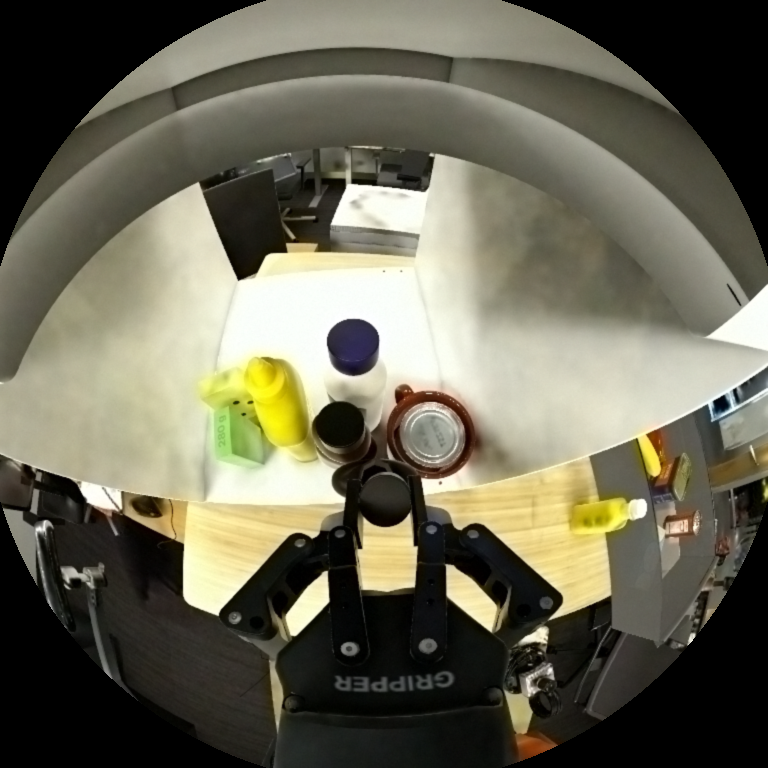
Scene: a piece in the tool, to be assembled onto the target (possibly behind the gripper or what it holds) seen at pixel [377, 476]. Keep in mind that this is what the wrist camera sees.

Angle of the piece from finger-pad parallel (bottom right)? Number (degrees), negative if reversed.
0
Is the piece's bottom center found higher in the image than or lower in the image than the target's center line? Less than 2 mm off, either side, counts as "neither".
Lower
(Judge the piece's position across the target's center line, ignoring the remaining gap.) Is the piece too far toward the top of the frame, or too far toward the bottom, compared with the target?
Too far toward the bottom
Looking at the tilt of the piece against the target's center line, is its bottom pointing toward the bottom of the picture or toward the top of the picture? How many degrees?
9° up
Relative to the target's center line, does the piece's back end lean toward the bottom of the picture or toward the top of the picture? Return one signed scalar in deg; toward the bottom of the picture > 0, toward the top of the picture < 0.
9
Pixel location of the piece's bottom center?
(385, 495)
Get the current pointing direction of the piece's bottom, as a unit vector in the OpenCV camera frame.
[0.02, 0.29, 0.96]
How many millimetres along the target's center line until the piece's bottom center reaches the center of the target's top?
Hard to tell when looking along the axis: about 2 to 22 mm. A look from the side would help.
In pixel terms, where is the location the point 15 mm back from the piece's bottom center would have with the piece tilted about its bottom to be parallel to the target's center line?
(387, 494)
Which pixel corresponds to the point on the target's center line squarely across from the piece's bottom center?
(377, 475)
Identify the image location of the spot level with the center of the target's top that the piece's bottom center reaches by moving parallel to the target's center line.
(385, 495)
